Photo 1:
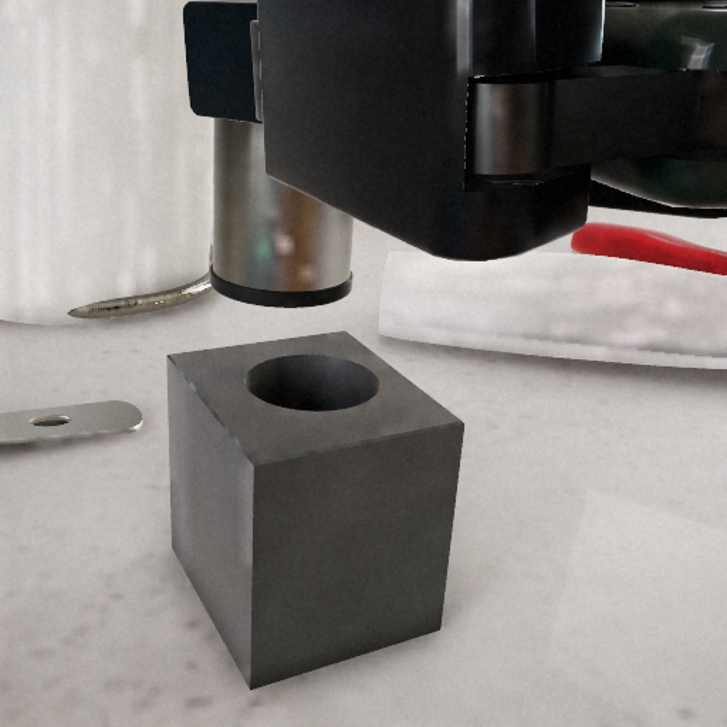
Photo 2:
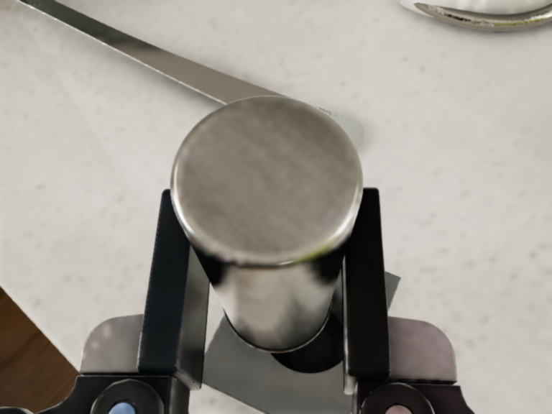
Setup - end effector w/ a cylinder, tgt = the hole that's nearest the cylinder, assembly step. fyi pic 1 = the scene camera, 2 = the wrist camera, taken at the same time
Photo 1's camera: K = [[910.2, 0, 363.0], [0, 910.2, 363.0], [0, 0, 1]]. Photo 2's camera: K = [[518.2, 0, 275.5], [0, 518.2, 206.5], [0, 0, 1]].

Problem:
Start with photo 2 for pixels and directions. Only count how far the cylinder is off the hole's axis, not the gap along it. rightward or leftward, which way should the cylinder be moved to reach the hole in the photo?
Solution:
rightward
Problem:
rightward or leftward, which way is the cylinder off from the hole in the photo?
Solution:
leftward
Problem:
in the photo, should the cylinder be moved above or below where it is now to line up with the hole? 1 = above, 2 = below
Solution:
2
